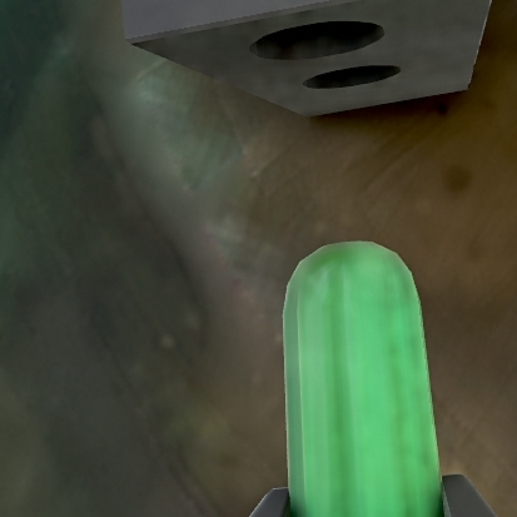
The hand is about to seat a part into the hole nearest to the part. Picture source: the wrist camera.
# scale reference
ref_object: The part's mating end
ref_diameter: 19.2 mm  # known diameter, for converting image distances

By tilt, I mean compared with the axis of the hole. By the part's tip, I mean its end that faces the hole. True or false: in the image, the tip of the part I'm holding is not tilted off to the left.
True
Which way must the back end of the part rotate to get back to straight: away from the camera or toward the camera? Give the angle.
Away from the camera, 15°
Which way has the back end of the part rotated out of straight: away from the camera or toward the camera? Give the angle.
Toward the camera, 15°
